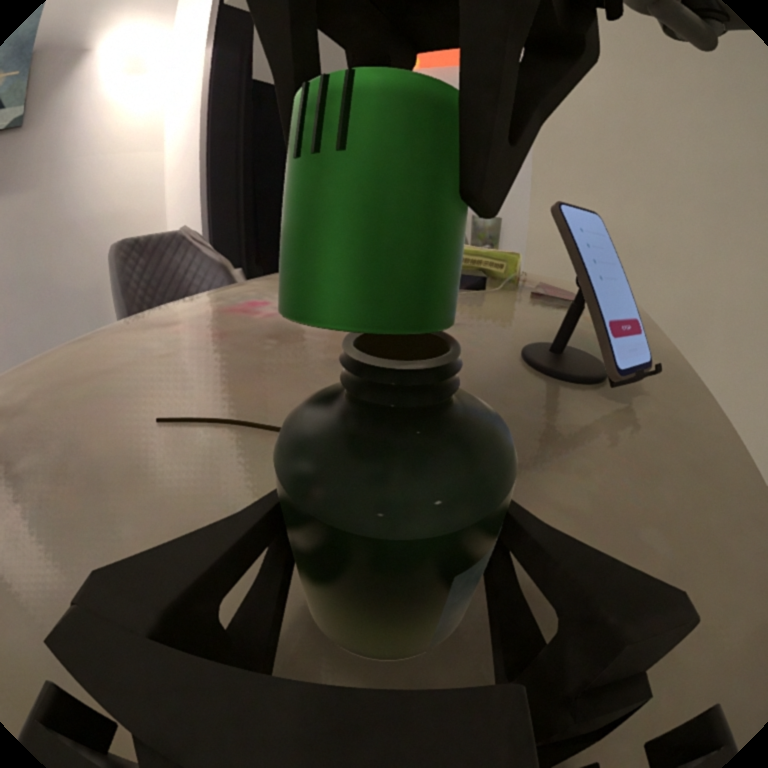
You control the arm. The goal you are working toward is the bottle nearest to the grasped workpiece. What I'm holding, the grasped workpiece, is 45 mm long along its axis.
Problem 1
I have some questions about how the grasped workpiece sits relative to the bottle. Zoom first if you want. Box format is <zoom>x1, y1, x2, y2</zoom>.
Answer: <zoom>150, 50, 540, 440</zoom>
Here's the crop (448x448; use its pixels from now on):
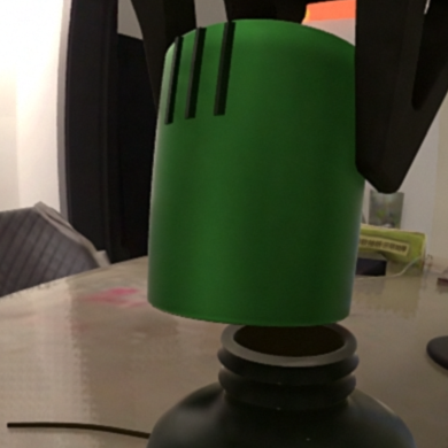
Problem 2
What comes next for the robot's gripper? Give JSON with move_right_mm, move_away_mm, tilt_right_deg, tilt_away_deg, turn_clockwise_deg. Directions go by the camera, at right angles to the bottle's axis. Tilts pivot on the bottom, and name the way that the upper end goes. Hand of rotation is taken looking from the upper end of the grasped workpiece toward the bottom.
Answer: {"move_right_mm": 7.6, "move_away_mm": -1.6, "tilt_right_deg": -3, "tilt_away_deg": -6, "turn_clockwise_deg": 0}
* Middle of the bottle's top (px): (289, 332)
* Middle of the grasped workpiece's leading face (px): (248, 302)
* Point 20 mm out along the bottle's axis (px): (294, 222)
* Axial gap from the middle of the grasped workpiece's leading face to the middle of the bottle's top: 5 mm
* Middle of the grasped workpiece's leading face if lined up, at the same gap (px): (290, 306)
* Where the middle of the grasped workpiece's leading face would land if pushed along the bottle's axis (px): (248, 328)
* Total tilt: 7°
